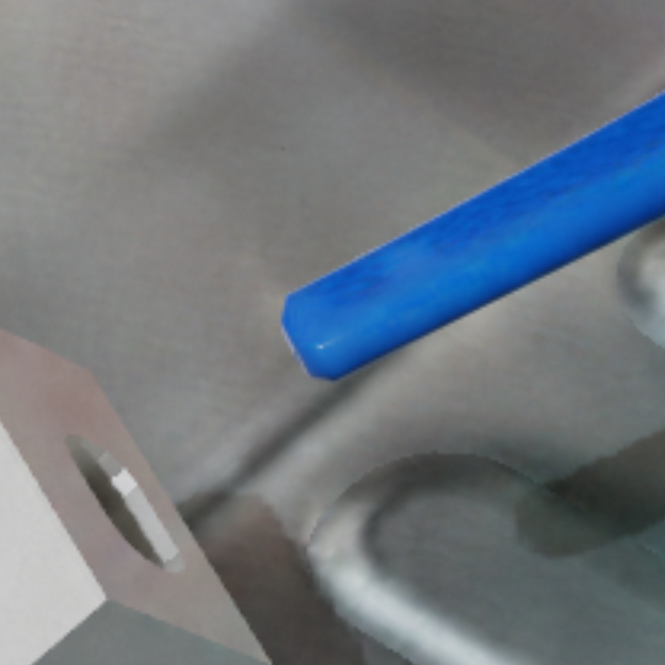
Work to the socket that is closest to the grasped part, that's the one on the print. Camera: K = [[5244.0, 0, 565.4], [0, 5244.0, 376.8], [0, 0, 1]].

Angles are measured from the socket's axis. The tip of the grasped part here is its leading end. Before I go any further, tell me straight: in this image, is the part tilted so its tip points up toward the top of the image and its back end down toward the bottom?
Yes
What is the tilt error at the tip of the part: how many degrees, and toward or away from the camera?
23.0° toward the camera
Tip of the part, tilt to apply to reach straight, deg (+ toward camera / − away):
-23.0°
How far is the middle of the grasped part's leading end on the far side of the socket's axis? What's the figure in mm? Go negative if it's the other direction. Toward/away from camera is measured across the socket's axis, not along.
-0.4
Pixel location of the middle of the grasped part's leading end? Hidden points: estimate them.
[294, 347]
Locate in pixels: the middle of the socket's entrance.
[124, 503]
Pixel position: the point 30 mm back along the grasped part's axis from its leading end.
[592, 190]
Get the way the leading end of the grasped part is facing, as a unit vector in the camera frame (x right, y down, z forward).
[-0.86, 0.46, -0.20]
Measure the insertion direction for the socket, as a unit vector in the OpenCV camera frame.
[-0.75, 0.63, 0.20]
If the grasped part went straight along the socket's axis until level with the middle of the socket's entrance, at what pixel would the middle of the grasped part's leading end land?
[119, 499]
